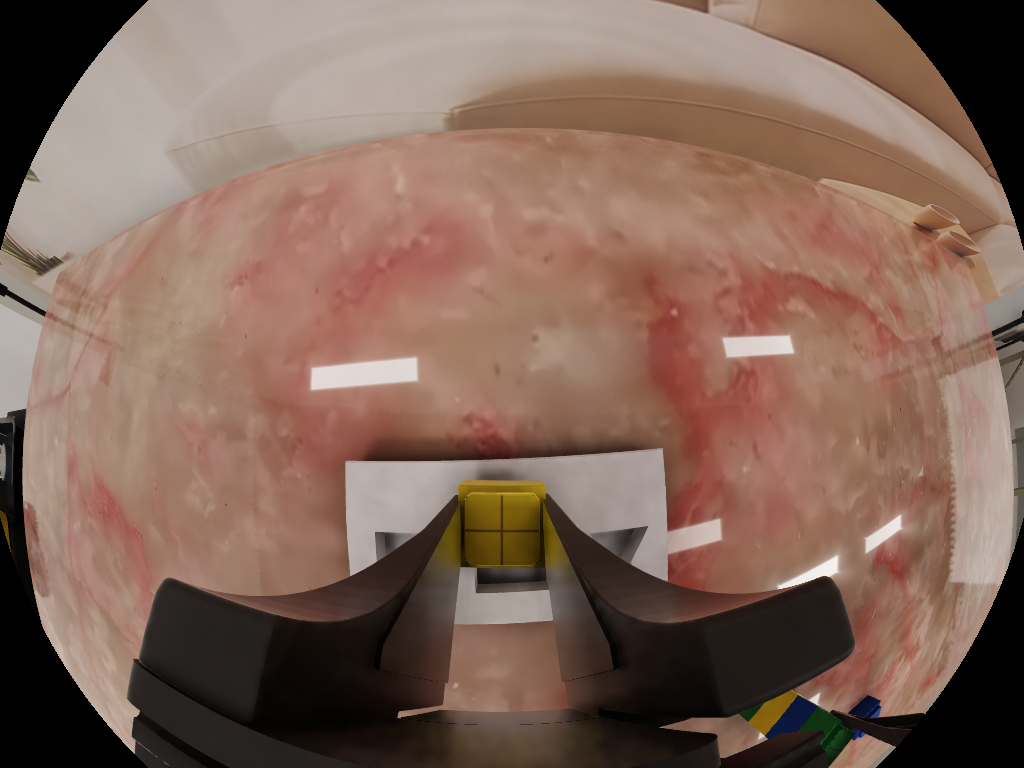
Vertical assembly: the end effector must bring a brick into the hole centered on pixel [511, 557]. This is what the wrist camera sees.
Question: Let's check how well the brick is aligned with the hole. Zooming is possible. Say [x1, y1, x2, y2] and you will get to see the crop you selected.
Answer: [360, 390, 630, 660]
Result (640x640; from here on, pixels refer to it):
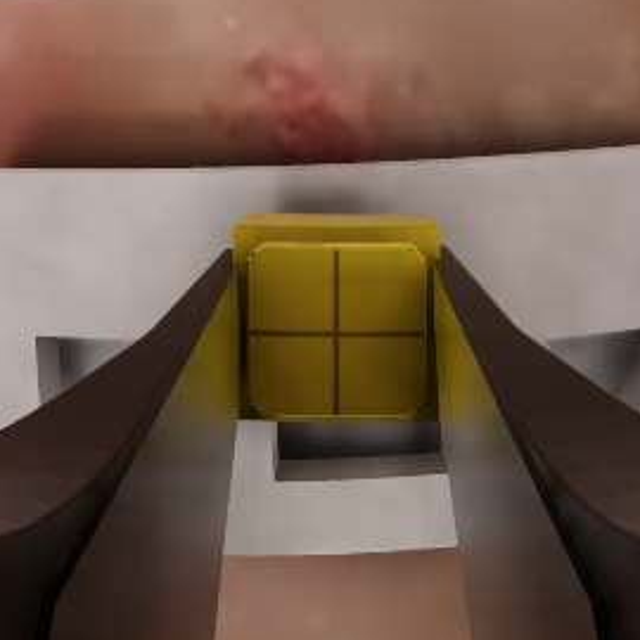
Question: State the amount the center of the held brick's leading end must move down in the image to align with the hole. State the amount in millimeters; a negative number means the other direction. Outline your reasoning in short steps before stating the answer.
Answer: Leading end at (337, 303), hole at (359, 397)
Gap along the axis ≈ 8.7 mm
Pushed straight in, it lands at (337, 297)
Its miss has a component of 99.7 px up in the image
Scale that way ≈ 5.18 px/mm
Offset = 99.7 / 5.18 = 19.2 mm
Final answer: 19.2
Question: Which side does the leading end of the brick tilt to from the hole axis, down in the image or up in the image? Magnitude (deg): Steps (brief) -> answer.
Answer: Leading end at (337, 303)
20 mm back along its center line: (336, 328)
If it were straight, that would be at (338, 319)
The difference has a component of 8.9 px down in the image
At about 6.36 px/mm, that's 8.9 / 6.36 = 1.4 mm
Its back end leans asin(1.4 / 20) = 4° that way, so its leading end points up in the image
Final answer: up, 4°
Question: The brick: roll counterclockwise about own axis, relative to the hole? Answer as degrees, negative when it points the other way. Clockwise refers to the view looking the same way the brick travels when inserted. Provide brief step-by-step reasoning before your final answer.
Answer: Across its leading end, its midline runs from (247, 301) to (428, 302)
Matched to the hole, that would run from (247, 305) to (428, 298)
So it's rolled about 3° clockwise
Final answer: -3
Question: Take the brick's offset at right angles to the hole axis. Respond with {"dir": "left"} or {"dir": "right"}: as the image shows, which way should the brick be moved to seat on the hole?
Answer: {"dir": "right"}
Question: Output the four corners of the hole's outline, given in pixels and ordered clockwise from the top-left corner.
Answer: (264, 314), (445, 305), (451, 473), (274, 482)
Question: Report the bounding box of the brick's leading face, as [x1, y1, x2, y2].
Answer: [246, 213, 429, 388]
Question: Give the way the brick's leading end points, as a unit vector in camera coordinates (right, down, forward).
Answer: [-0.02, 0.17, 0.99]
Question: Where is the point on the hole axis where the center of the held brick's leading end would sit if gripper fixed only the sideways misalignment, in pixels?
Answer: (360, 408)
